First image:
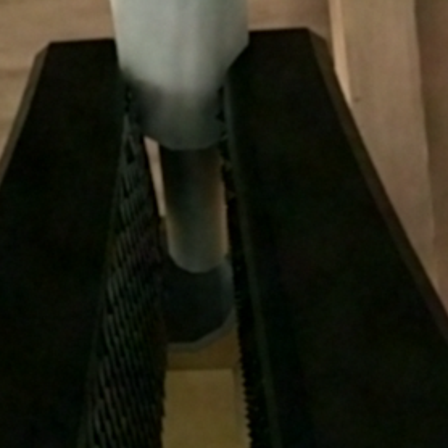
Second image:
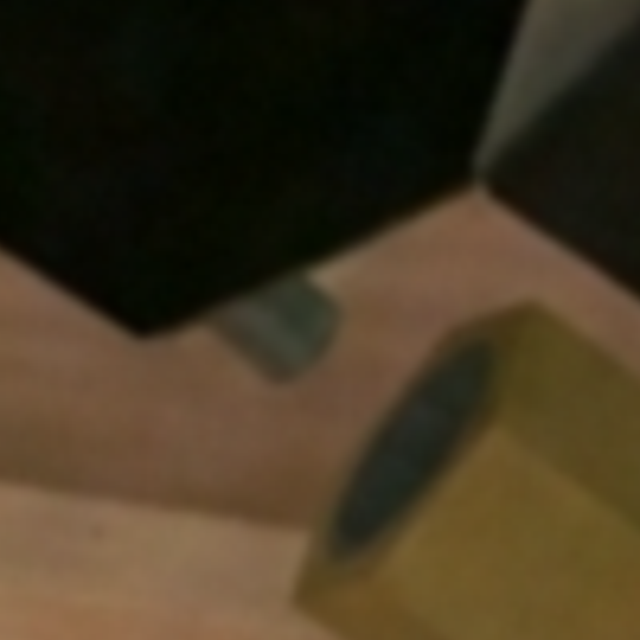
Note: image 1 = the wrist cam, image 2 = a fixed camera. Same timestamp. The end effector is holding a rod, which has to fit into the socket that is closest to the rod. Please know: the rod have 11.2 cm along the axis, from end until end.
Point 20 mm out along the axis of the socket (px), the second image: (46, 187)
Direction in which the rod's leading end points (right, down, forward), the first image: [0.06, 0.61, 0.79]
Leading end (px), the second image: (309, 347)
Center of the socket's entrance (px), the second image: (409, 450)
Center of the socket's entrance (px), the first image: (177, 289)
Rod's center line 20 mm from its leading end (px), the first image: (188, 115)
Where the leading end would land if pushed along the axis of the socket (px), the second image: (414, 424)
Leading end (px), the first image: (198, 247)
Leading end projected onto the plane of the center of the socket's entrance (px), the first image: (201, 285)
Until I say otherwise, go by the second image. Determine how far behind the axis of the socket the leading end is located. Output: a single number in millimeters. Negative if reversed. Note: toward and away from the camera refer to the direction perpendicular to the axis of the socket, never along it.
1.7
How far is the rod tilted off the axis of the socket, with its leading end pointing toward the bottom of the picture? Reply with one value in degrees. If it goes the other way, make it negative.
5
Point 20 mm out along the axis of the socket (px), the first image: (162, 146)
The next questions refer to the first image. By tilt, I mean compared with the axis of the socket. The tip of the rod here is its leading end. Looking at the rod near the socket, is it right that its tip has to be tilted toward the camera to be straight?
Yes
